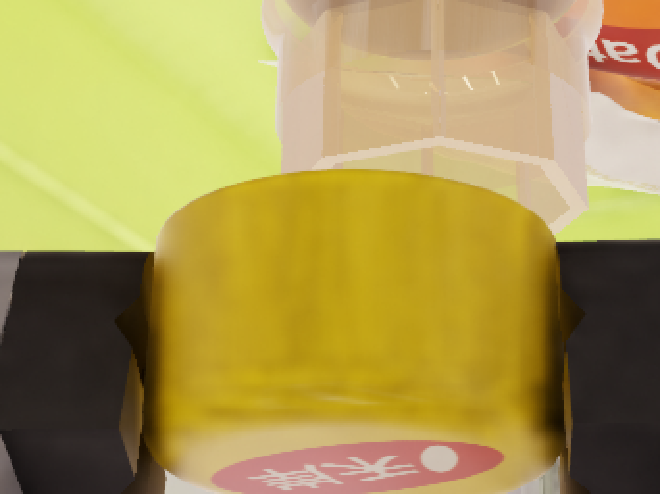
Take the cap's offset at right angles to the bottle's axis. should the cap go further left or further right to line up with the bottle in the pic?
further right
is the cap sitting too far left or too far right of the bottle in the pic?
too far left
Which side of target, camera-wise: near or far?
Near.
